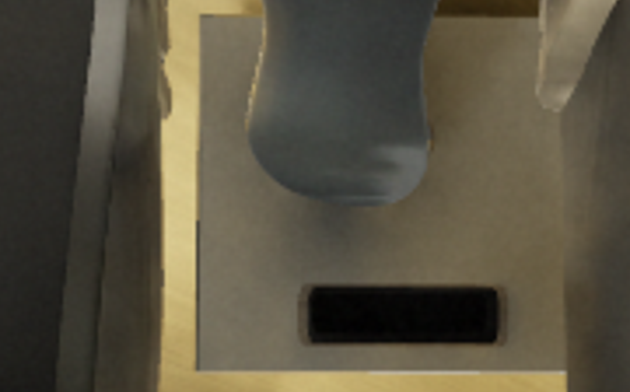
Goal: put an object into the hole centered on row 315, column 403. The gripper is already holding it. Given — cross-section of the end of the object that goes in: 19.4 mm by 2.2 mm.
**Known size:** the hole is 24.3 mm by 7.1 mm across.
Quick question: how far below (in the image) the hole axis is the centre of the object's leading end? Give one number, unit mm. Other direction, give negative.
-15
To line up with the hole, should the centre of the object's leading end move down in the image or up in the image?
down
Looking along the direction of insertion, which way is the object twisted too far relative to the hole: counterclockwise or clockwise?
clockwise
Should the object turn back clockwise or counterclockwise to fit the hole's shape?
counterclockwise
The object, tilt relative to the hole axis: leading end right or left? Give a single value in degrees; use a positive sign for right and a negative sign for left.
-1
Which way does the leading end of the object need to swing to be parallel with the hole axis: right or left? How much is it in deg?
right, 1°
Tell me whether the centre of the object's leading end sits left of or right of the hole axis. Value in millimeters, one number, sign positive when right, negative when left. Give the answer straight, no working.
-8
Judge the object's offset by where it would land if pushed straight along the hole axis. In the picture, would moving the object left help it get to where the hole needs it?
No
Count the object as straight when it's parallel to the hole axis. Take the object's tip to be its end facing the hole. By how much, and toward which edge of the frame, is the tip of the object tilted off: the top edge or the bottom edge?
11° toward the bottom edge
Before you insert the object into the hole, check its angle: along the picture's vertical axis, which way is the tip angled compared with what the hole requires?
Down
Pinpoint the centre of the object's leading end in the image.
[336, 196]
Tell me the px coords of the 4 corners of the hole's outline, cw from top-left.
[307, 287], [499, 287], [499, 344], [307, 343]
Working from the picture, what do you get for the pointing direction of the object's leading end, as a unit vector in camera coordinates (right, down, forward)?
[-0.05, 0.25, 0.97]
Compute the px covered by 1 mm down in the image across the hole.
7.9
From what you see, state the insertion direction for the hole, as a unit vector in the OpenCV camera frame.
[-0.02, 0.06, 1.00]
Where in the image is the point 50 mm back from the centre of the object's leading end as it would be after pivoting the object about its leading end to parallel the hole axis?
[330, 184]
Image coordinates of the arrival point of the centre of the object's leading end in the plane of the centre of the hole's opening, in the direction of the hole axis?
[336, 196]
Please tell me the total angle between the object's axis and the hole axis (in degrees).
11°
